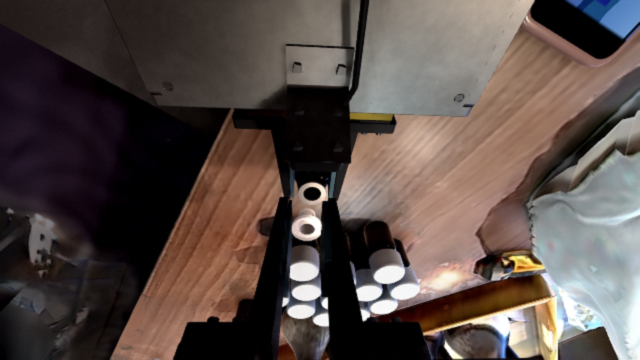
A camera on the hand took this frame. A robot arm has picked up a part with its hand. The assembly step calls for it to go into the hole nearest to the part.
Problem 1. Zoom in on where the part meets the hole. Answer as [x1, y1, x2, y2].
[250, 160, 350, 260]
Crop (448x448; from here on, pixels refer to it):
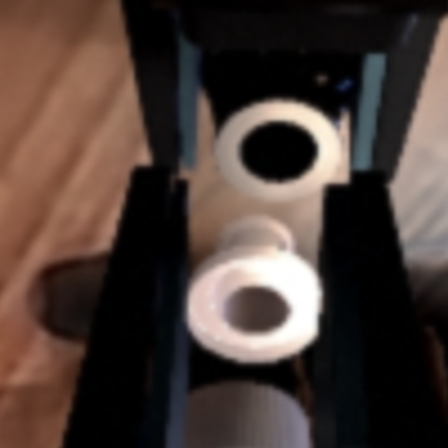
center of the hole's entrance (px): (278, 152)
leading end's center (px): (256, 245)
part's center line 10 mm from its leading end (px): (255, 298)
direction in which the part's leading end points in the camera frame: [-0.03, -0.53, 0.85]
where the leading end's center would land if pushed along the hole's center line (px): (257, 138)
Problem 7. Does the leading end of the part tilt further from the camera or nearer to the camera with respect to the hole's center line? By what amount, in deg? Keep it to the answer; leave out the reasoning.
3° further
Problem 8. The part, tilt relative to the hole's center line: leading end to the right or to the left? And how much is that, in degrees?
0°
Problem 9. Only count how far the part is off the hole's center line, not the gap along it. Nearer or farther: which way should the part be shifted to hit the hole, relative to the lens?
Farther
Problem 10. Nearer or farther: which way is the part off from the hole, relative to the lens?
Nearer
